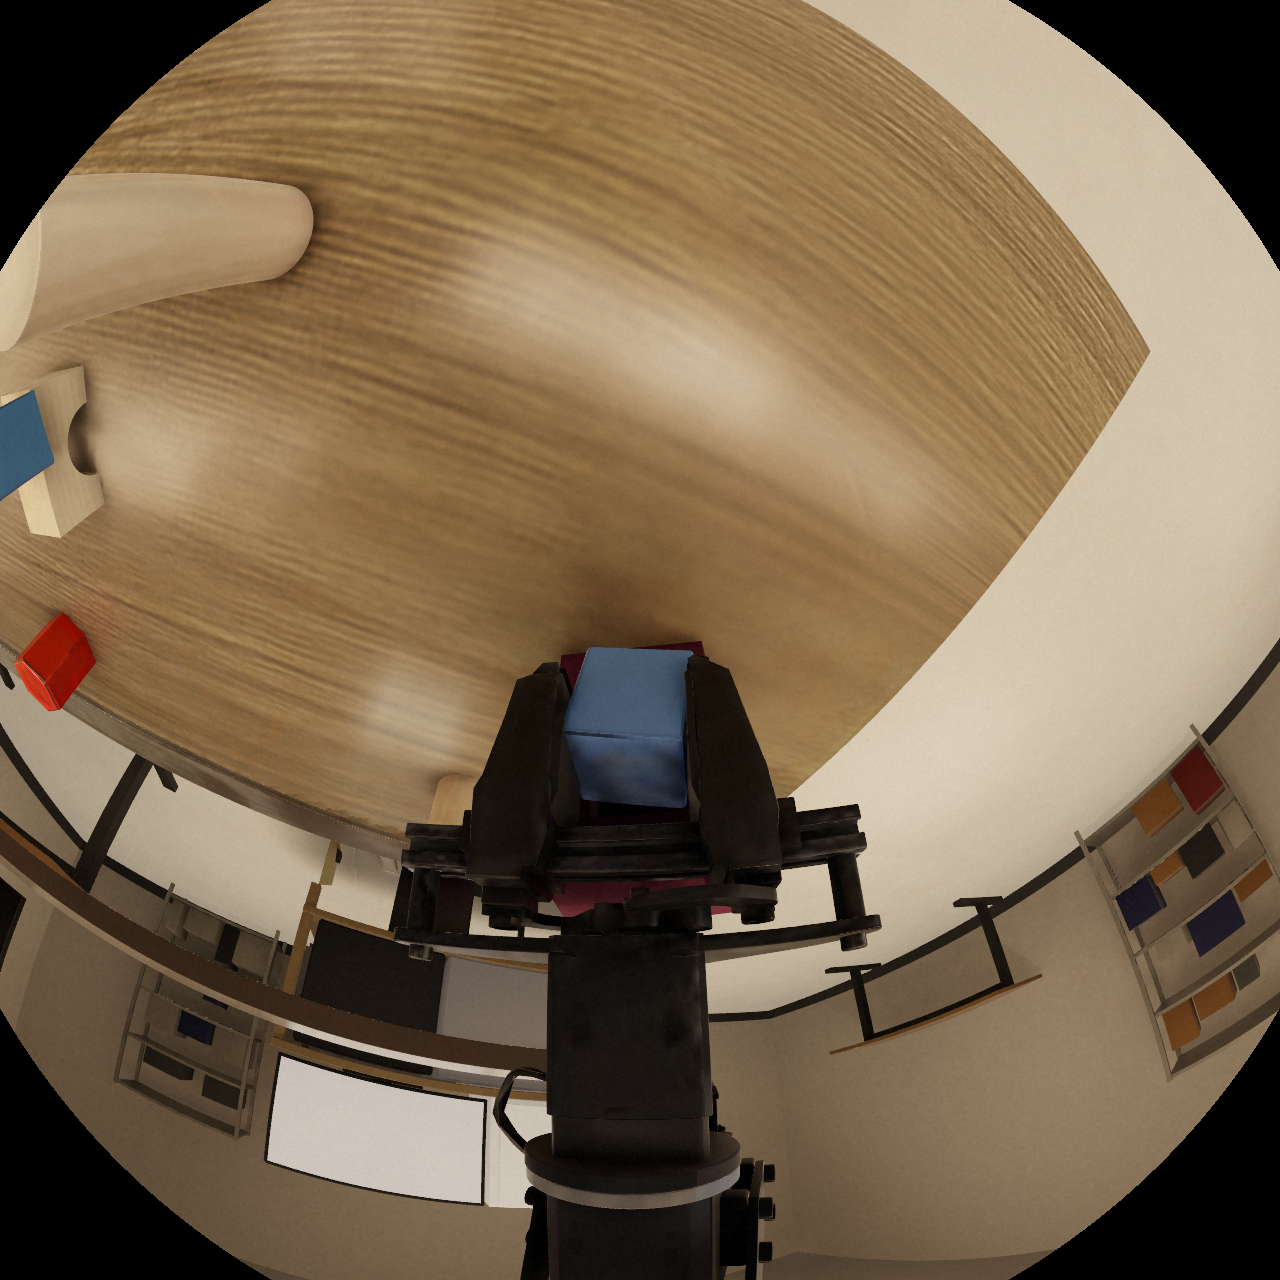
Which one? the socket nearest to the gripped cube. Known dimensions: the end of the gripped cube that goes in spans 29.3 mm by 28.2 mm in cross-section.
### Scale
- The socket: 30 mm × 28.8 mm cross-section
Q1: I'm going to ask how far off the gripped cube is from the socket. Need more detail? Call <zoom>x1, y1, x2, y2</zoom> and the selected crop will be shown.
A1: <zoom>530, 640, 750, 860</zoom>
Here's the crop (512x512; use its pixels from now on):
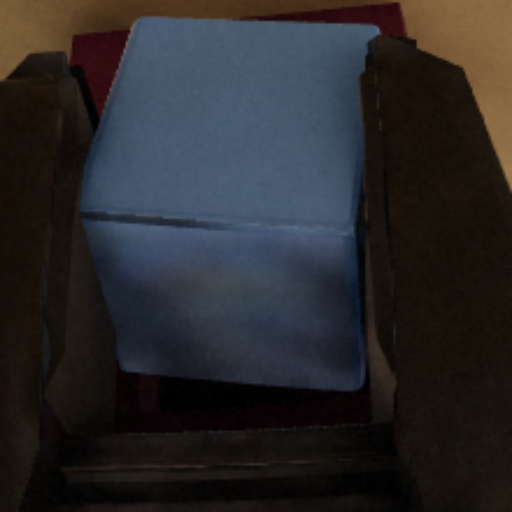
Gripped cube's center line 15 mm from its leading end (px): (245,204)
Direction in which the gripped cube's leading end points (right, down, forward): [0.10, 0.76, 0.64]

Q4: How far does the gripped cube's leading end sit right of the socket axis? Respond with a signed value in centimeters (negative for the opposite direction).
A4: 0.05

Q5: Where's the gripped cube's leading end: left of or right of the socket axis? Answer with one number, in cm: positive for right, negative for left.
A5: 0.05
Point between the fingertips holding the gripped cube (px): (228,112)
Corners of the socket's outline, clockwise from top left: (143,220), (362,199), (389,393), (138,415)

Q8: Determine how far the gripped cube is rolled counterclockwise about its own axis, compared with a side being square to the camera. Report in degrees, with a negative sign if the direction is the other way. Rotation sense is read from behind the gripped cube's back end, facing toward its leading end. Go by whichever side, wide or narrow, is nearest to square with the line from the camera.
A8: -16.8
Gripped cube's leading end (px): (258,284)
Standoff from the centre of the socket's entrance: 0.35 cm

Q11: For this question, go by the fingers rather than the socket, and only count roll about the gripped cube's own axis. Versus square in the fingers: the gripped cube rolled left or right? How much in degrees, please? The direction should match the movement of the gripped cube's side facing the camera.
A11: 9.6 degrees left

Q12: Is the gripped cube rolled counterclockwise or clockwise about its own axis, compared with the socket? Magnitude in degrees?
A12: 11.7 degrees clockwise

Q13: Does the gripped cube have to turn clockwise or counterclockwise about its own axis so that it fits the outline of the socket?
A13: Counterclockwise
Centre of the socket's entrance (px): (257,302)
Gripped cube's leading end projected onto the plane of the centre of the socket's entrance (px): (261,301)

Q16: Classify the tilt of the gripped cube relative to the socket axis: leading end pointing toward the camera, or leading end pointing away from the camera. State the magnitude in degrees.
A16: 0.7 degrees away
